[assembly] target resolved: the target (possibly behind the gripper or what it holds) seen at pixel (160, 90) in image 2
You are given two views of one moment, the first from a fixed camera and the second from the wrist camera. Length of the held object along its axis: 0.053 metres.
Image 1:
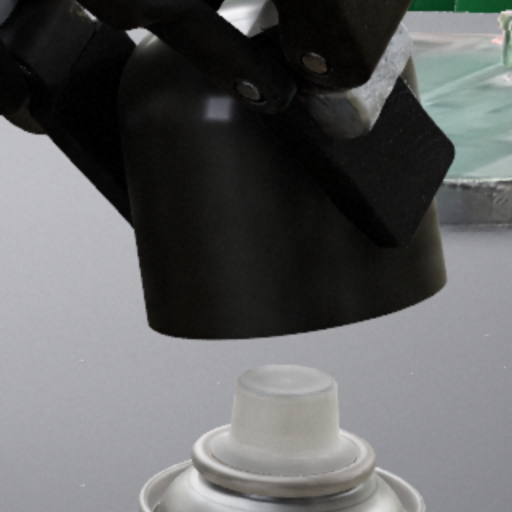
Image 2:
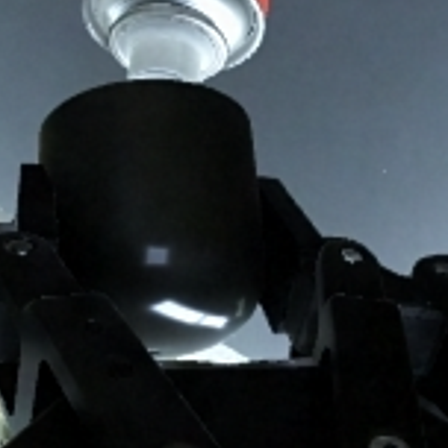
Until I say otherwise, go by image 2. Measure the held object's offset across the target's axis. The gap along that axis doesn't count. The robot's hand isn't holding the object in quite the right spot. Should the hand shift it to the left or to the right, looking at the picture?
It should shift it to the right.

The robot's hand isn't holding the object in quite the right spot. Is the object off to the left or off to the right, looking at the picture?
It's off to the left.

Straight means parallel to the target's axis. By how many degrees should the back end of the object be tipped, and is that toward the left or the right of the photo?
11°, toward the left.

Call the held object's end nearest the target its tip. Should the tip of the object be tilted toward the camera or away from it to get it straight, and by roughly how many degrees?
Toward the camera, 2°
